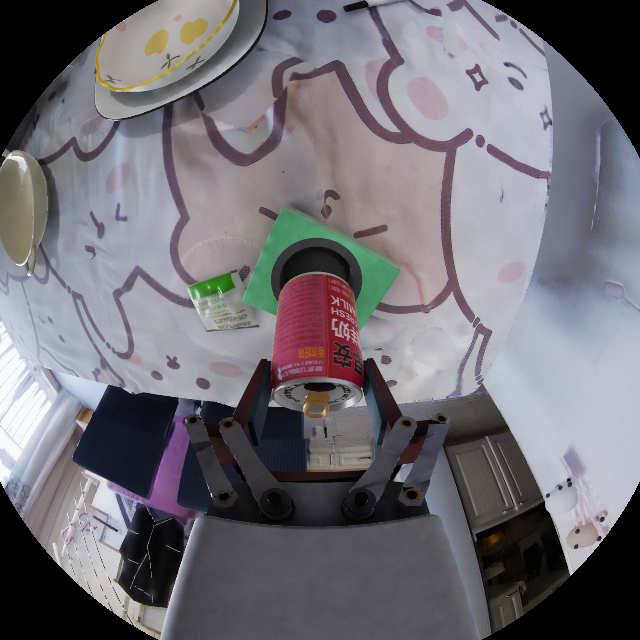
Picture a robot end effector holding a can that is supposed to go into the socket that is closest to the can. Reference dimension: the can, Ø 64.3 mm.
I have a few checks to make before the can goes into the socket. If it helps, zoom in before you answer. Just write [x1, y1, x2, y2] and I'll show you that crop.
[160, 200, 440, 480]
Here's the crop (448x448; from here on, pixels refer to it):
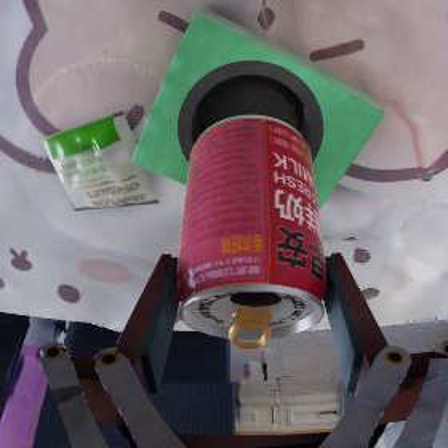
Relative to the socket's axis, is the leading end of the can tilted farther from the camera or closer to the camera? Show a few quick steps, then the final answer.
If it were straight, the can would be seen about 26° from end-on
It's seen about 47° from end-on
Its back end leans 47 - 26 = 21° farther from the camera, so its leading end points closer to the camera
=> Closer
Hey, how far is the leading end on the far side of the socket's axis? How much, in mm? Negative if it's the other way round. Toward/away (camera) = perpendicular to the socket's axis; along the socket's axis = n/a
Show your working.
Leading end at [250, 158], socket at [250, 132]
Gap along the axis ≈ 12.6 mm
Pushed straight in, it lands at [250, 148]
Its miss has a component of 16.6 px farther from the camera
Scale that way ≈ 1.64 px/mm
Offset = 16.6 / 1.64 = 10.1 mm
=> +10.1
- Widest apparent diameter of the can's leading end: 116 px
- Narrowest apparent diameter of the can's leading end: 79 px
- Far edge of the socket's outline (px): [251, 184]
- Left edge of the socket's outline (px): [191, 133]
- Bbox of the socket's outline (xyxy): [191, 74, 309, 183]
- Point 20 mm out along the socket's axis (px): [250, 147]
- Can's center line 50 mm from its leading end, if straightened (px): [251, 211]
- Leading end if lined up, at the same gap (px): [250, 141]
